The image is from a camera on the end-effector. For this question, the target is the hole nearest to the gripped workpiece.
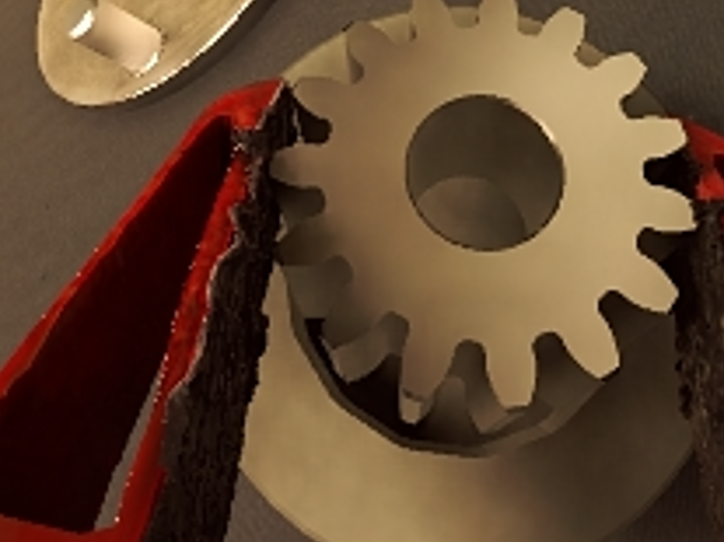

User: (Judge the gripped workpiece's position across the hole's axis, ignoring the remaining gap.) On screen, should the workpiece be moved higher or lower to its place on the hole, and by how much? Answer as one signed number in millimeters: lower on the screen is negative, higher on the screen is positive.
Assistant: -0.7 mm
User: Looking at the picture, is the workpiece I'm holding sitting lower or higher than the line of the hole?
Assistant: higher
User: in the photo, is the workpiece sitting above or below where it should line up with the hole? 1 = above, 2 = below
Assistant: 1
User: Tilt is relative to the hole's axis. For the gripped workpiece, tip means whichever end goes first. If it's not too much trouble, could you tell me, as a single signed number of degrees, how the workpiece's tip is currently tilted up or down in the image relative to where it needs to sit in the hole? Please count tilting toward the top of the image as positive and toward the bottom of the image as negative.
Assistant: -7°
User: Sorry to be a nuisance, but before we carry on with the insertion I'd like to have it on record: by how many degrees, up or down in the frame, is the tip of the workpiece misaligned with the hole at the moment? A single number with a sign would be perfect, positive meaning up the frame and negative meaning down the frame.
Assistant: -7°
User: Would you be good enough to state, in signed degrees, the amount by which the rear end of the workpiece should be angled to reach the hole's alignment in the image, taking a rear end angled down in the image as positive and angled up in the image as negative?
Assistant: +7°
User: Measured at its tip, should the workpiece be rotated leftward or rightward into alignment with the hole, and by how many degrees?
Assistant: Rightward, 2°
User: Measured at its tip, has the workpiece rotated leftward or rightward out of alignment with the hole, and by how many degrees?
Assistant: Leftward, 2°
